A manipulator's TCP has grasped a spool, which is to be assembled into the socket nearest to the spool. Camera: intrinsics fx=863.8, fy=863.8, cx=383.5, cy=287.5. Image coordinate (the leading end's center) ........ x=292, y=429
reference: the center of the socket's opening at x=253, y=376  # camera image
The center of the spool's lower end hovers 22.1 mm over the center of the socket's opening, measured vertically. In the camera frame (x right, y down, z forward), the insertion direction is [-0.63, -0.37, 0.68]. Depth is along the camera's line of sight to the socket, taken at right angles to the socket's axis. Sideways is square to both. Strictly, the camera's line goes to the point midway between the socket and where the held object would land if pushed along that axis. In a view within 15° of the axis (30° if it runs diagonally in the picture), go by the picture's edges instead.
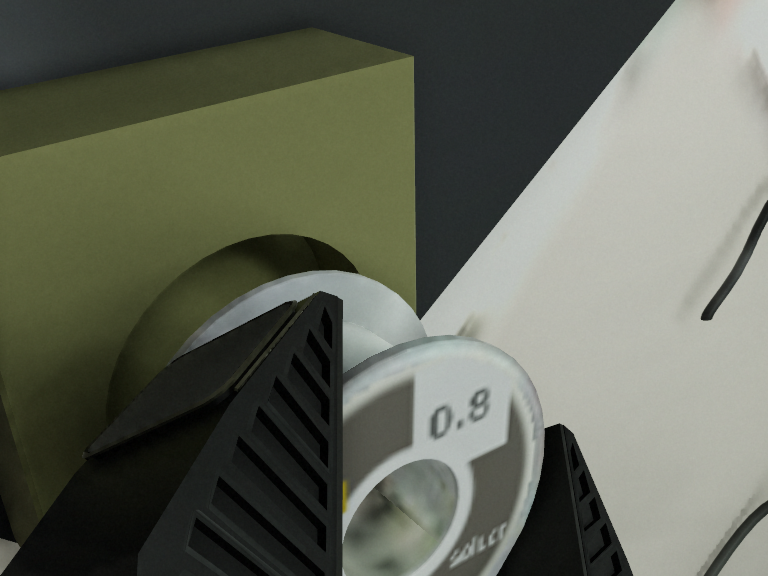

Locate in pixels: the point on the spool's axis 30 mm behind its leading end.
x=404, y=525

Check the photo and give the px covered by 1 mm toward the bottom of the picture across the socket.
5.3

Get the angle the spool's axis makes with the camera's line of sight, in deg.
44°

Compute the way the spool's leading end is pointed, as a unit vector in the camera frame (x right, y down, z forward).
[-0.61, -0.33, 0.72]

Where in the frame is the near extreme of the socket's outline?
x=156, y=293

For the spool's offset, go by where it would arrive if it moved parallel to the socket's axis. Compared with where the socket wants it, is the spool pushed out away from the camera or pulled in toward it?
Pulled in

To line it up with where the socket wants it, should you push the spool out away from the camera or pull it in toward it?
Push out

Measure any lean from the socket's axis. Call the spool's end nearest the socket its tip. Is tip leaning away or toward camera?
away

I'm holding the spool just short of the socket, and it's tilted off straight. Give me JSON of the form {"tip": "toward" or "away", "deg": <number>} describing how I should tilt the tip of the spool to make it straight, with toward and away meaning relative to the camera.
{"tip": "toward", "deg": 3}

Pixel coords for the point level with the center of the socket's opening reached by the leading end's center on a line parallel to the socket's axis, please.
x=226, y=372

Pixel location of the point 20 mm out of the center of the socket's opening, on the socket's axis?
x=314, y=427

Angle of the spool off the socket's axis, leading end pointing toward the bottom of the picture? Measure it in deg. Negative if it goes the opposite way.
0

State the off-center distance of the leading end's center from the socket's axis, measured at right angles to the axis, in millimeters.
6.6 mm
